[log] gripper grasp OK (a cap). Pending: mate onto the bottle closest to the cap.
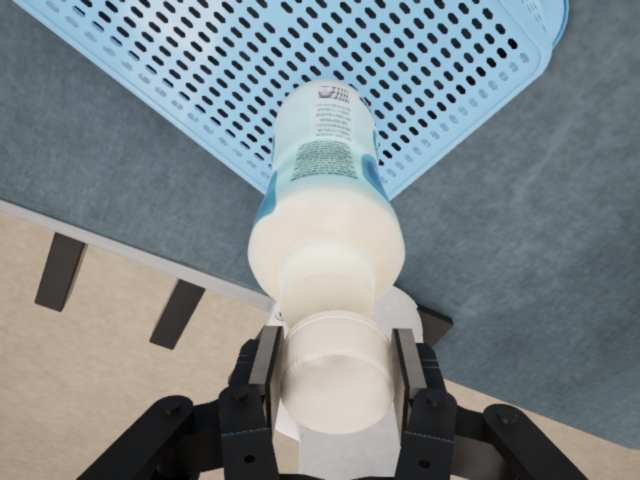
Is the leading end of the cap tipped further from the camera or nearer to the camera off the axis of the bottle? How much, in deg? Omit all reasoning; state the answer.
further, 6°
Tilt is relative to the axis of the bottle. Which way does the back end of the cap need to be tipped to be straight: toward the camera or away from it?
The back end needs to be tipped away from the camera.
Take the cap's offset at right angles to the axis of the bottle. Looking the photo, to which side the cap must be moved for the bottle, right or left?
Left
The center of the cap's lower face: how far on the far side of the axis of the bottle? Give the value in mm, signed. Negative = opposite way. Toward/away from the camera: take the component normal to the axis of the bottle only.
13
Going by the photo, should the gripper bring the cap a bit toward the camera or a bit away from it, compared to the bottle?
A bit toward the camera, 13 mm.
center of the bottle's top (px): (327, 309)
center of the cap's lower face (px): (336, 353)
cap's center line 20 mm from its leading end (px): (337, 394)
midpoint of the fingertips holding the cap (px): (337, 357)
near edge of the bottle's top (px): (326, 272)
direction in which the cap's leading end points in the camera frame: [0.02, -0.51, 0.86]
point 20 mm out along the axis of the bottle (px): (327, 350)
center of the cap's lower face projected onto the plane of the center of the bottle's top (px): (336, 334)
